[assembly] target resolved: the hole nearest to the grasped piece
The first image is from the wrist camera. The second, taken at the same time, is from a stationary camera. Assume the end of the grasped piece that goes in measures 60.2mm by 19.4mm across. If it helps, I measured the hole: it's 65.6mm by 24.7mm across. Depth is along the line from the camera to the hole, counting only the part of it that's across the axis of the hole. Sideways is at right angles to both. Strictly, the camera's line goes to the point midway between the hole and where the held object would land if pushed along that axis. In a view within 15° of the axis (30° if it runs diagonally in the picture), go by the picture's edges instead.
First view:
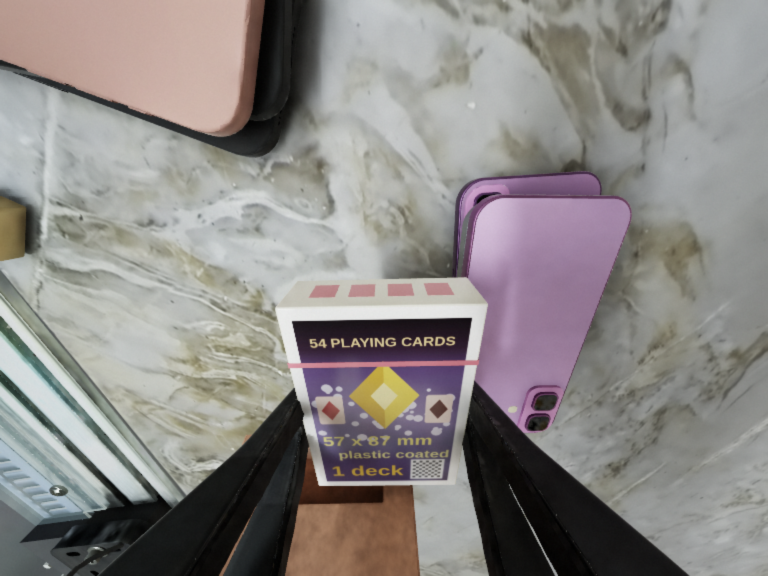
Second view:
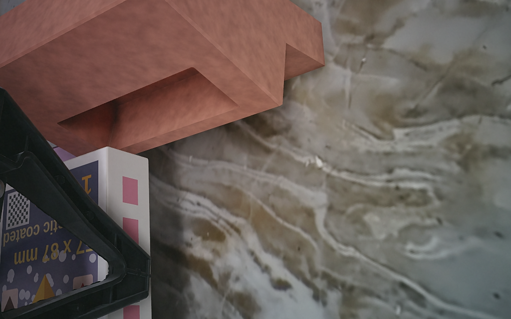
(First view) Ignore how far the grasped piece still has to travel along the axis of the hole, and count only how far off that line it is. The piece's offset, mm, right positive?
31.1 mm
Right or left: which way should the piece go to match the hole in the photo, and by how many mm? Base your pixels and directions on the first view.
Left, 31.1 mm
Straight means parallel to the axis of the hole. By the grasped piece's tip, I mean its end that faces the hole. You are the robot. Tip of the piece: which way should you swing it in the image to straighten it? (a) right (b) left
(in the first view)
a
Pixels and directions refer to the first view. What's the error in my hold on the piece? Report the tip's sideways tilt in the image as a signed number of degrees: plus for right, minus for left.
-6°
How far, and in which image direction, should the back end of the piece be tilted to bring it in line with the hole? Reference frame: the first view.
6° to the left
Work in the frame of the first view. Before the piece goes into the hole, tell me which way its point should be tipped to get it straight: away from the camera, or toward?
Away
